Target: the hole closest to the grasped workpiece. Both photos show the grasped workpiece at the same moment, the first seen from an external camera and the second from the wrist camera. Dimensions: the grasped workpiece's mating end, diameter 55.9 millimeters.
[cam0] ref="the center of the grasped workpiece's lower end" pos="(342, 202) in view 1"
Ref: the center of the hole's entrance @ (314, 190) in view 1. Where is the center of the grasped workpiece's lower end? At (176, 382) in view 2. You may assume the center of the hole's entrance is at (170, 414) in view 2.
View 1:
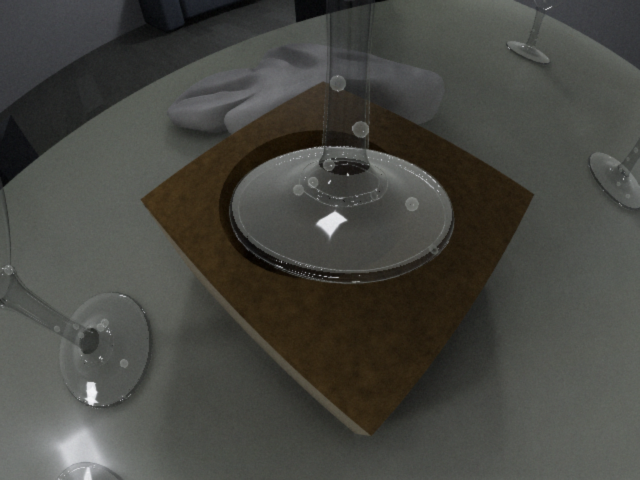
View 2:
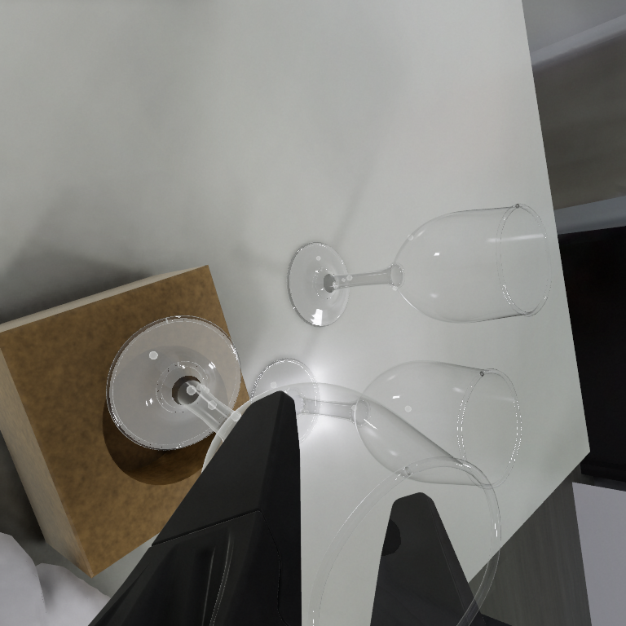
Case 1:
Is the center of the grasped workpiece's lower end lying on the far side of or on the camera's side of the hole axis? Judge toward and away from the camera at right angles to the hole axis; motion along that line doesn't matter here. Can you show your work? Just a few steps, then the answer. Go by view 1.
View 1: leading end at (342, 202), hole at (314, 190)
View 2: leading end at (176, 382), hole at (170, 414)
Let g be the gap along the axis, d the offset away from view 1's camera, and s the offset to the right in view 1
s ≈ 7.4 mm
In view 1 it looks -3.5 mm out along the axis: 0.67 g + 0.74 d - 0.04 s = -3.5
In view 2 it looks -12.8 mm across the axis (down is positive): 0.98 d - 0.2 s = -12.8
Solving: g = 8.0 mm, d = -11.6 mm
Final answer: camera's side

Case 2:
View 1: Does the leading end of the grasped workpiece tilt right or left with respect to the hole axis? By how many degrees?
left, 3°

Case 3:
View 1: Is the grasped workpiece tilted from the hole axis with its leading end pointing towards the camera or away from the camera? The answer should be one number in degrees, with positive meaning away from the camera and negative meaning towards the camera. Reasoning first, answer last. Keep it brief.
If it were straight, the grasped workpiece would be seen about 40° from end-on
It's seen about 56° from end-on
Its rear end leans 56 - 40 = 16° away from the camera, so its leading end points towards the camera
Final answer: -16
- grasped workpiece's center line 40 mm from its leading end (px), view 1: (350, 36)
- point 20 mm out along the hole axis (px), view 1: (310, 136)
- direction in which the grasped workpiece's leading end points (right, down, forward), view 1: [-0.01, 0.76, 0.65]
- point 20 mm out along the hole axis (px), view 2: (195, 418)
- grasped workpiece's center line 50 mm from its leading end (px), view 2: (227, 425)
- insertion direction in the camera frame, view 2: [-0.68, 0.04, 0.73]
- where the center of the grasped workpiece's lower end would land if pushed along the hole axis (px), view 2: (167, 381)
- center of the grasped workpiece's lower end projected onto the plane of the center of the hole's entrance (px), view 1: (341, 221)
